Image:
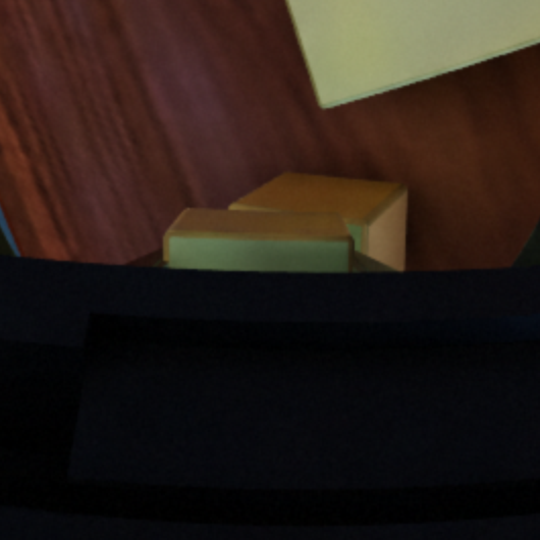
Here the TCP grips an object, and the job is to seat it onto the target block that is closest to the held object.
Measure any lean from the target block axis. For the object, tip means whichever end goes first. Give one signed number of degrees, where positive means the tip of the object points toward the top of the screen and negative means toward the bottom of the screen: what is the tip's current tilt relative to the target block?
-9.1
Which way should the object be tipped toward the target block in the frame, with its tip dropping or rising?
rising
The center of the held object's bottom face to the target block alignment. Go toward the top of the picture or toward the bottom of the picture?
Down
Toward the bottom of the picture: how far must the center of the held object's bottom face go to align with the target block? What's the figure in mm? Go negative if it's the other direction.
4.1
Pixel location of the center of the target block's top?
[293, 281]
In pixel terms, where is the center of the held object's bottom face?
[260, 289]
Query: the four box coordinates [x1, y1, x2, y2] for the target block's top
[226, 202, 368, 357]
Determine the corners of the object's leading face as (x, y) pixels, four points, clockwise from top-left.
[182, 207], [342, 210], [338, 367], [179, 364]
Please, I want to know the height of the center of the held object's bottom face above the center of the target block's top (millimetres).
16.3
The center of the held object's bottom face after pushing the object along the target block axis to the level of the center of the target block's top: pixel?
[295, 262]
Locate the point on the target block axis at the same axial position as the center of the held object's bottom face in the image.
[259, 309]
